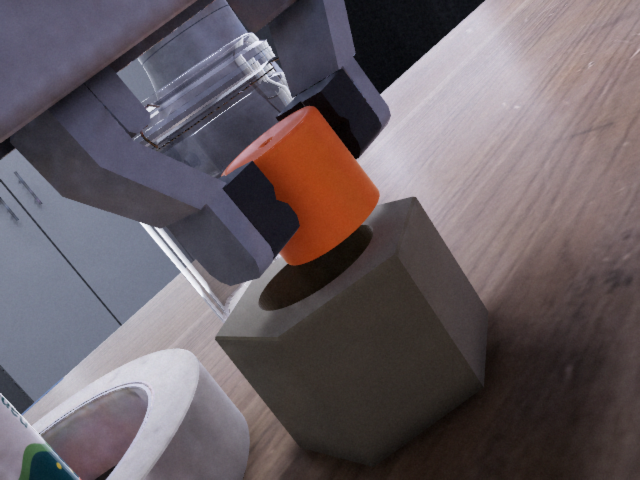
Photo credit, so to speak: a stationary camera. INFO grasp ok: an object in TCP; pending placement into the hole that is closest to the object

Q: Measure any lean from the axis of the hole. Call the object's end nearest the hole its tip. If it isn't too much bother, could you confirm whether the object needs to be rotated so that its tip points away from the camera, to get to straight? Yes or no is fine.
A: No
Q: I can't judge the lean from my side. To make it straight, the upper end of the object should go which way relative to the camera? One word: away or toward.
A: away
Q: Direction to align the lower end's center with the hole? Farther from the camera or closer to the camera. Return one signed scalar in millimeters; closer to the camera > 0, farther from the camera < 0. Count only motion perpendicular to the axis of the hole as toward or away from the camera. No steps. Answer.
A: -4.1
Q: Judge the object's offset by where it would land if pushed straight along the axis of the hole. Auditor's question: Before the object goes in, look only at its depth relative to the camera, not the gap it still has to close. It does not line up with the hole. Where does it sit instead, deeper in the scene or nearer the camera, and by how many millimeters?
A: Nearer the camera, 4.1 mm
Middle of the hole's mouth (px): [314, 265]
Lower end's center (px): [331, 225]
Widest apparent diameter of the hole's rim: 137 px
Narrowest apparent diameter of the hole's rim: 41 px
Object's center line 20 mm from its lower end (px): [277, 157]
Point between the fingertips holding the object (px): [318, 203]
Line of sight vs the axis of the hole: 73°
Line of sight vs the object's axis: 73°
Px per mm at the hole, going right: 4.2
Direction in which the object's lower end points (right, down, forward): [0.60, 0.74, 0.30]
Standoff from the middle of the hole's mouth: 6.8 mm
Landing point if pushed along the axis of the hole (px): [347, 249]
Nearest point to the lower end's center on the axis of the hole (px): [298, 243]
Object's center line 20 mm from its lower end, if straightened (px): [282, 153]
